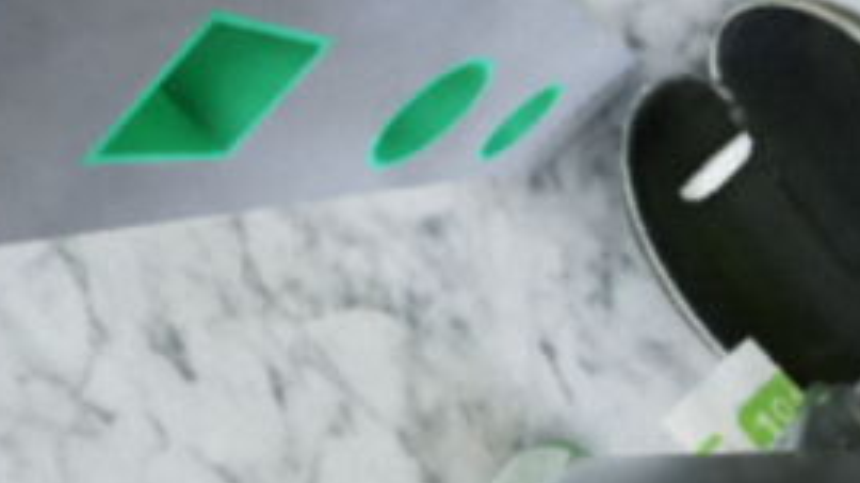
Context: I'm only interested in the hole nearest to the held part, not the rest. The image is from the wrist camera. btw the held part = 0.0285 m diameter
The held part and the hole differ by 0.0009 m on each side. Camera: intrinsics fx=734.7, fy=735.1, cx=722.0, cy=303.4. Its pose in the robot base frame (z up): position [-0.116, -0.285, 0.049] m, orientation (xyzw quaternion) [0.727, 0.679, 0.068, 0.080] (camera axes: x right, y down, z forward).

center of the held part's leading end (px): (705, 379)
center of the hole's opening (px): (432, 114)
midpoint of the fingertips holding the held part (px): (792, 464)
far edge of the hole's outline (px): (446, 128)
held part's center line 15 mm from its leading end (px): (749, 427)
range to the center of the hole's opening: 17.2 cm
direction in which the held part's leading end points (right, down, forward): [-0.69, -0.72, 0.08]
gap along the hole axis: 83 mm
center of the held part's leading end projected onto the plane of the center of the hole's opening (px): (445, 107)
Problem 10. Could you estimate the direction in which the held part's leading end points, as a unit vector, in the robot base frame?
[-0.73, -0.64, -0.22]
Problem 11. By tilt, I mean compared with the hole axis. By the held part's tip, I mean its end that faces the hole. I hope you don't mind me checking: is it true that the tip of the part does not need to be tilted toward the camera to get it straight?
No
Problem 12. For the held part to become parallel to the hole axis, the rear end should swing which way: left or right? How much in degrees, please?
1 degree right
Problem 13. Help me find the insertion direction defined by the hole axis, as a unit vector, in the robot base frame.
[-0.78, -0.62, 0.00]
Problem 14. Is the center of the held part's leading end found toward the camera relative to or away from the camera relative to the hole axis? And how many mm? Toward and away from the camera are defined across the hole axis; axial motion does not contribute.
Hard to tell from this view: somewhere between 1 mm toward and 9 mm away. A closer look or another angle would help.
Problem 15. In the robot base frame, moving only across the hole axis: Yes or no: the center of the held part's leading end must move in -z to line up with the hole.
no
